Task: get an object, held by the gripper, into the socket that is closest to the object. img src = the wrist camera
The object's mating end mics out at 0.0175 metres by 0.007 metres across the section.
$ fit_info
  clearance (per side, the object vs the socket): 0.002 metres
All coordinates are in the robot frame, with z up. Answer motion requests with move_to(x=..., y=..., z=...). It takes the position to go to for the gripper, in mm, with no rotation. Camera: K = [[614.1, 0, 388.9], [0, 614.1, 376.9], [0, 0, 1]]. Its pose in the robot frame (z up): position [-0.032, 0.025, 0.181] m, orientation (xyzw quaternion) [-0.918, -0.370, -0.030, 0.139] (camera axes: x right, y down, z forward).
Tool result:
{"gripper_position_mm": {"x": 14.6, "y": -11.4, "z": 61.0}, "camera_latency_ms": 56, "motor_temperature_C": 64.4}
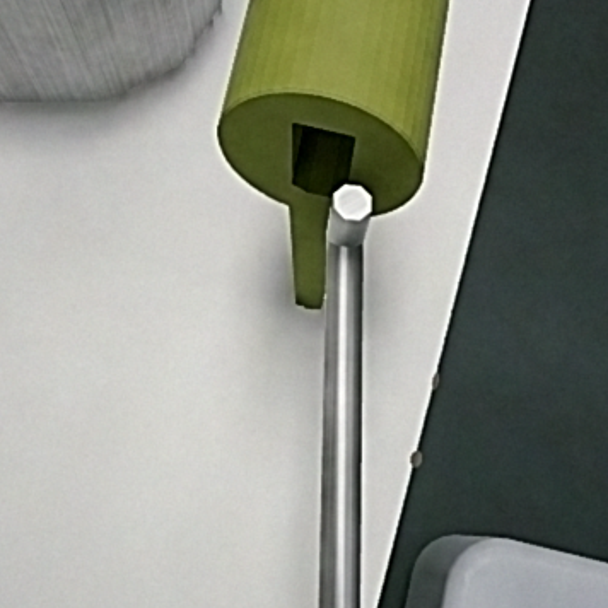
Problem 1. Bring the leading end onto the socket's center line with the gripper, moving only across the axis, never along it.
move_to(x=9.4, y=-15.0, z=64.4)
